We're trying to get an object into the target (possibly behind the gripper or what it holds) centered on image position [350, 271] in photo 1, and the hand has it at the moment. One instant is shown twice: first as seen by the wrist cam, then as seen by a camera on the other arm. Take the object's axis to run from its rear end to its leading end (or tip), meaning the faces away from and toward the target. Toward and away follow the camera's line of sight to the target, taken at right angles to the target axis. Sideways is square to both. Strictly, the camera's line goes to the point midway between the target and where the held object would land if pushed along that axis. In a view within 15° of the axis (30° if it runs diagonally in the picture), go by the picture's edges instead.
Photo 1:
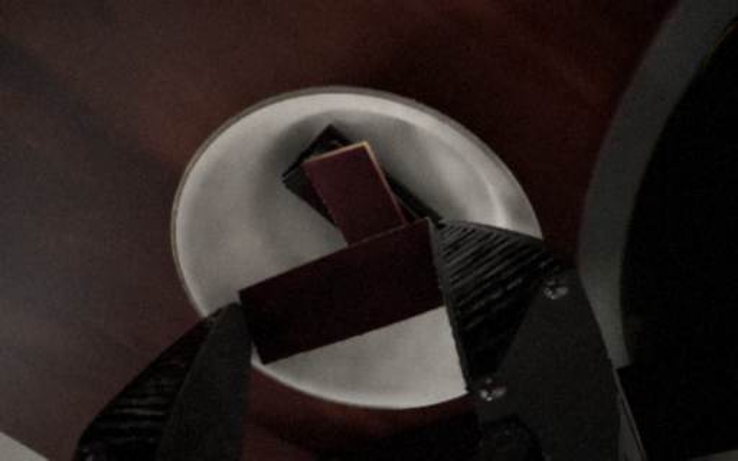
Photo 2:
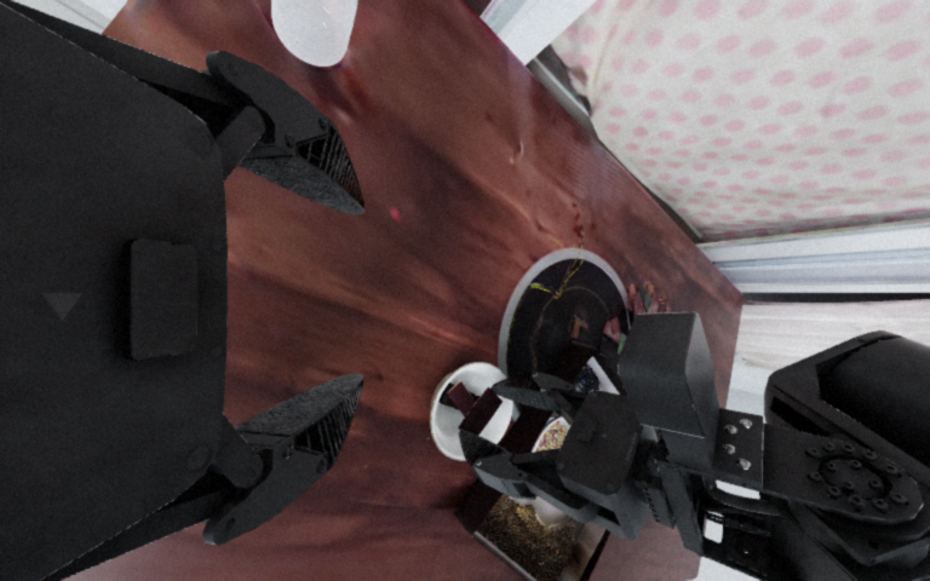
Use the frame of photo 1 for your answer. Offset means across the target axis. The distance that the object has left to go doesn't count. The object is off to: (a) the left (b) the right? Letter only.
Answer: b

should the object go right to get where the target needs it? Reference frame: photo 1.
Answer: no

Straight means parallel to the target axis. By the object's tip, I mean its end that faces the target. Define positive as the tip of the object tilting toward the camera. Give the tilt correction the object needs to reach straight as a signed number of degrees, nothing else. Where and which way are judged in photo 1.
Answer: 26

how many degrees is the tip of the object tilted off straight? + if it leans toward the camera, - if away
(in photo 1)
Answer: -26°

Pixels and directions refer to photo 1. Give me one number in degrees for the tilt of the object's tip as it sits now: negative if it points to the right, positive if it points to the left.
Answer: -9°

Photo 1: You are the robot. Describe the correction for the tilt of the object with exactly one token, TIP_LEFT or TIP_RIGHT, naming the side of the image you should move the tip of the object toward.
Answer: TIP_LEFT

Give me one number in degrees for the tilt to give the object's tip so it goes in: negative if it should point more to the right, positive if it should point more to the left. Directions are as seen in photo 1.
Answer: +9°
